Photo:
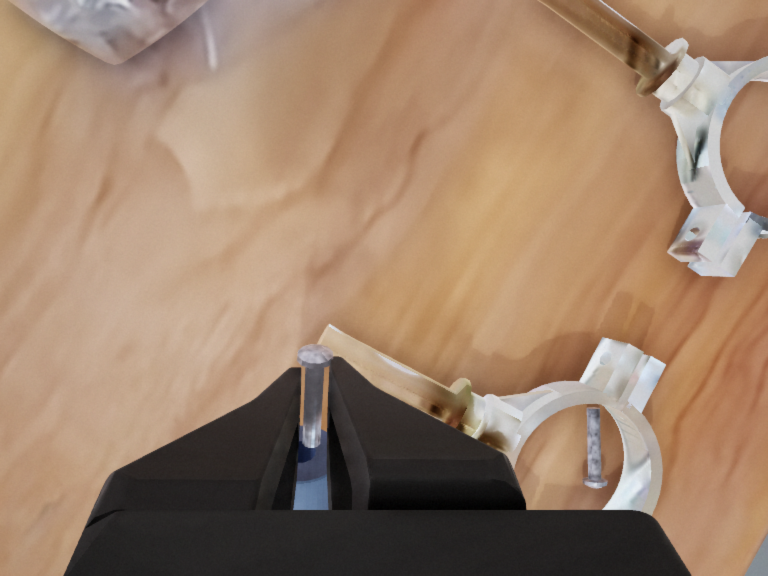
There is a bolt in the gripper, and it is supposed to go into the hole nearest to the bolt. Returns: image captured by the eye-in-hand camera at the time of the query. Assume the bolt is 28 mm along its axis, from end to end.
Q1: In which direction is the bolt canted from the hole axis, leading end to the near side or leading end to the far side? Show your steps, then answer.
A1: If it were straight, the bolt would be seen about 52° from end-on
It's seen about 49° from end-on
Its rear end leans 52 - 49 = 3° to the near side, so its leading end points to the far side
Answer: Far side
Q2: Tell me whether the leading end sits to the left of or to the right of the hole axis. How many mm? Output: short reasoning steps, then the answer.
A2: Leading end at (311, 441), hole at (299, 451)
Gap along the axis ≈ 7.0 mm
Pushed straight in, it lands at (310, 463)
Its miss has a component of 11.8 px right
Scale that way ≈ 3.86 px/mm
Offset = 11.8 / 3.86 = 3.1 mm
Answer: Right, 3.1 mm
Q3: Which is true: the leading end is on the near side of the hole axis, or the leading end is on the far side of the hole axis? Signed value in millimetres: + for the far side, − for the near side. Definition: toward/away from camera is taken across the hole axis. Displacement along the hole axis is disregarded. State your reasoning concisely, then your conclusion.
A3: Leading end at (311, 441), hole at (299, 451)
Gap along the axis ≈ 7.0 mm
Pushed straight in, it lands at (310, 463)
Its miss has a component of 12.1 px to the near side
Scale that way ≈ 2.55 px/mm
Offset = 12.1 / 2.55 = 4.7 mm
Answer: -4.7
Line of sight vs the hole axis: 51°
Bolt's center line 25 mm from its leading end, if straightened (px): (314, 356)
